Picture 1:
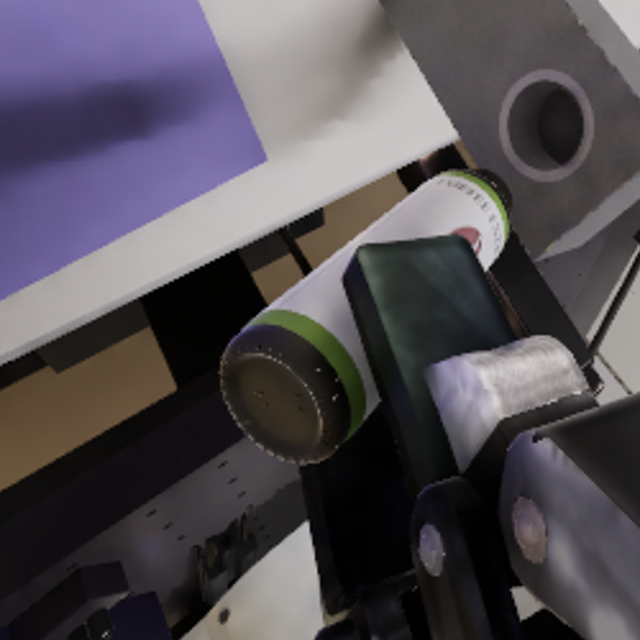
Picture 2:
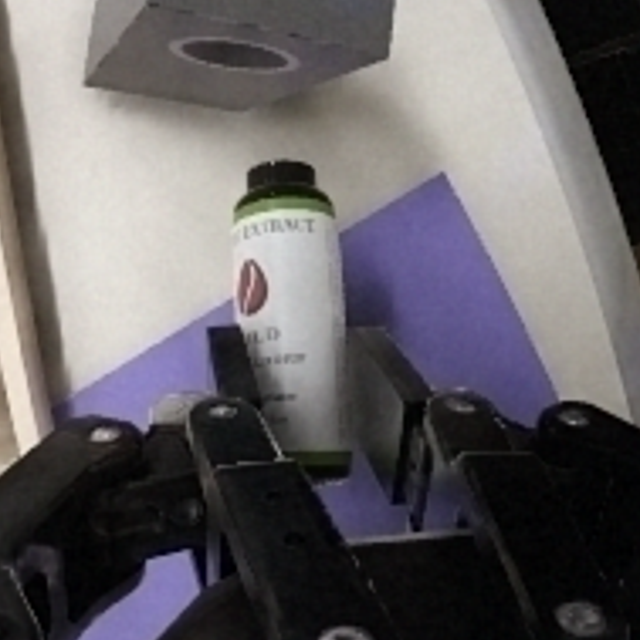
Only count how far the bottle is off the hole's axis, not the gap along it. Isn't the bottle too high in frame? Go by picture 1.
No

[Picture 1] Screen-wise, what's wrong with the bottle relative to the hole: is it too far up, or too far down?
It's too far down on the screen.

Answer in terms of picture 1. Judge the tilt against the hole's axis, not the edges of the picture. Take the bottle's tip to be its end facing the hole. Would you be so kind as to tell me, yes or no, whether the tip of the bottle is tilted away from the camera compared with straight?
Yes

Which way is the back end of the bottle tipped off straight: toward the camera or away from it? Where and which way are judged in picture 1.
The back end is tipped toward the camera.

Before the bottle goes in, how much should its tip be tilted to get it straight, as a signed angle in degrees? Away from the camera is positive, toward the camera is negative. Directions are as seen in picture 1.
-9°

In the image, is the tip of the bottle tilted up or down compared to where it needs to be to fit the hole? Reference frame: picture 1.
up

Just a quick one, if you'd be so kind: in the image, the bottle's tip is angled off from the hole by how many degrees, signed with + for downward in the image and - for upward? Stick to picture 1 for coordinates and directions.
-20°

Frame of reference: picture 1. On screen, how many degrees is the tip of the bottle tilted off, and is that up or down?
20°, up
